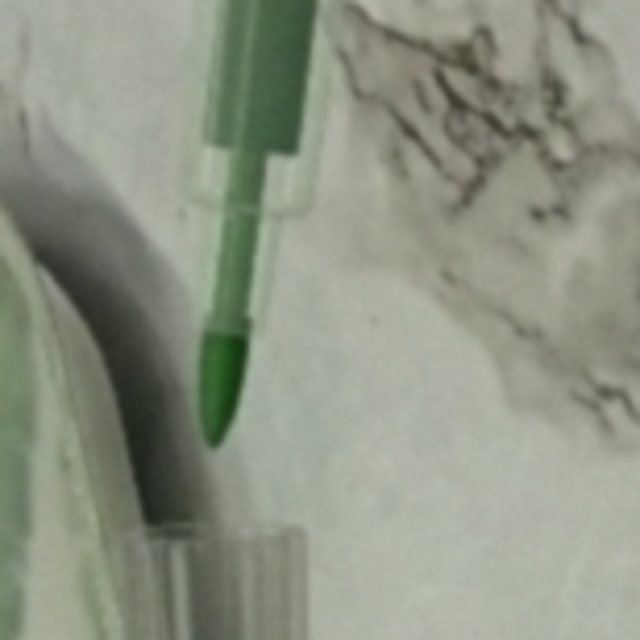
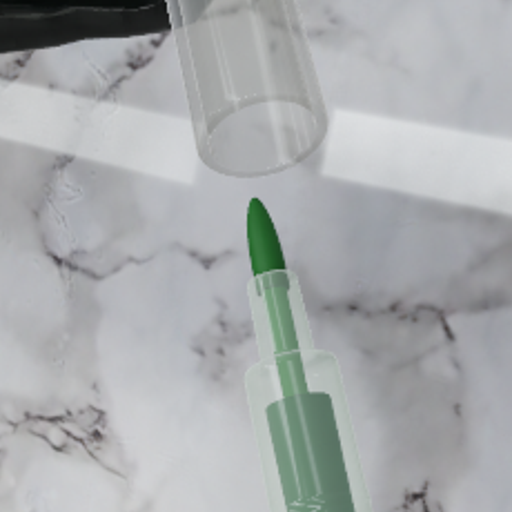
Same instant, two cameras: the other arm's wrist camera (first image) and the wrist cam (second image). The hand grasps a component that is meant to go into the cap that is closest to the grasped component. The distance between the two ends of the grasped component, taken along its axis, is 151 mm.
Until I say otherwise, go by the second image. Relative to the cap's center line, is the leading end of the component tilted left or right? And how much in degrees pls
Right, 1°

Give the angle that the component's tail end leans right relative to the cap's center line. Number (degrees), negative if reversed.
-1

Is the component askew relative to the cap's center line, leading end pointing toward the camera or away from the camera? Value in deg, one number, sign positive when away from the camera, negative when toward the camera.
-9

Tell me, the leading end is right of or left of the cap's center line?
Left

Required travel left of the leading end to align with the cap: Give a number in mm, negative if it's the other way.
-1.8
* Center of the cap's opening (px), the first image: [212, 532]
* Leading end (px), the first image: [212, 450]
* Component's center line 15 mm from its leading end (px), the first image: [248, 168]
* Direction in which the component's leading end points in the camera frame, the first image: [-0.13, 0.98, 0.13]
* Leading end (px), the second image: [253, 197]
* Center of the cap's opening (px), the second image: [263, 138]
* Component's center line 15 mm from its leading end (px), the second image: [295, 389]
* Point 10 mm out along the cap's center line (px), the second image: [291, 257]
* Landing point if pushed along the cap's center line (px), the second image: [241, 143]
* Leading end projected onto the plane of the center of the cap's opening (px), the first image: [214, 534]
